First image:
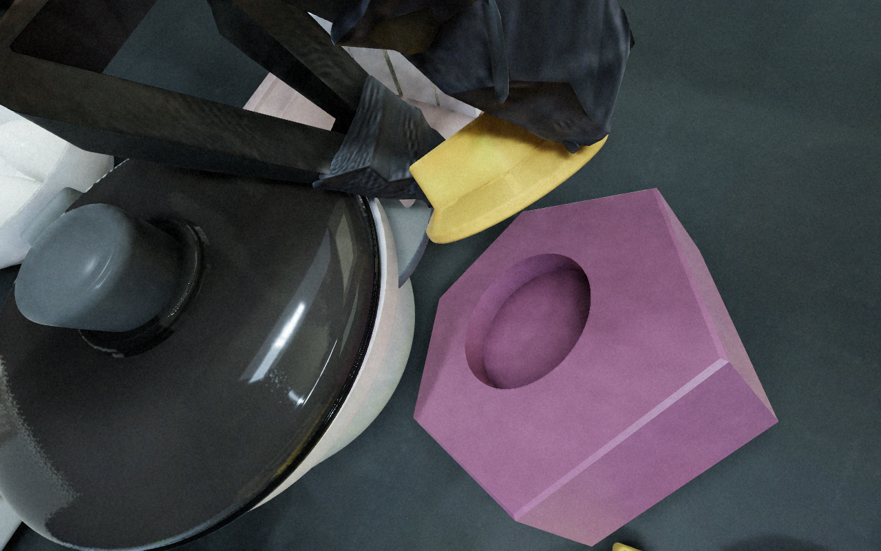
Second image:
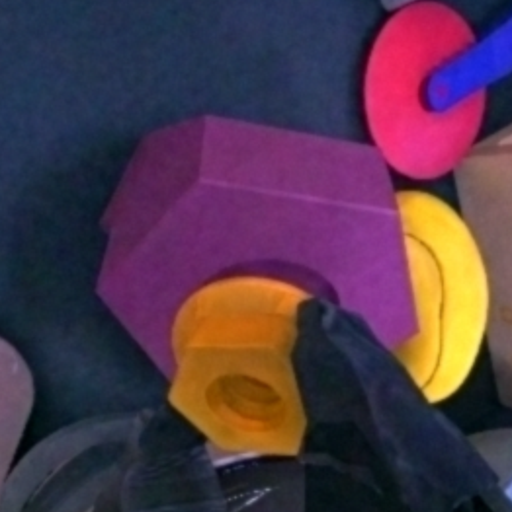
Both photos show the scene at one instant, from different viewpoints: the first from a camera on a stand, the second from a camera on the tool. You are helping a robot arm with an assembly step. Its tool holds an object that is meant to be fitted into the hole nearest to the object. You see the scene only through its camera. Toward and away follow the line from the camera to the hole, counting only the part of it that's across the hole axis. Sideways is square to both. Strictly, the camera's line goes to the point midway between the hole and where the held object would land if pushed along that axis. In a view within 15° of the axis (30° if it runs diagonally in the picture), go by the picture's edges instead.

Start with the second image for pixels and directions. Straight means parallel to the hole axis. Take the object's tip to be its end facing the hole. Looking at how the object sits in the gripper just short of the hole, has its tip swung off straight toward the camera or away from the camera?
Its tip has swung 11° away from the camera.
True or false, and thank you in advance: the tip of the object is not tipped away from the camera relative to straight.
False
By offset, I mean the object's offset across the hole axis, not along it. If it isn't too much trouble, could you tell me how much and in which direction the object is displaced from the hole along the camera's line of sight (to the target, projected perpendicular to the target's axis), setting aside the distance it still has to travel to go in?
20 mm toward the camera
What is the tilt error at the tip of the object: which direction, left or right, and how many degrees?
Right, 15°
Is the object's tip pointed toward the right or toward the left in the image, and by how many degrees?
Toward the right, 15°
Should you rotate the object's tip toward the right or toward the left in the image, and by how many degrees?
Toward the left, 15°
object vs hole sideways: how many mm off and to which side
1 mm, left
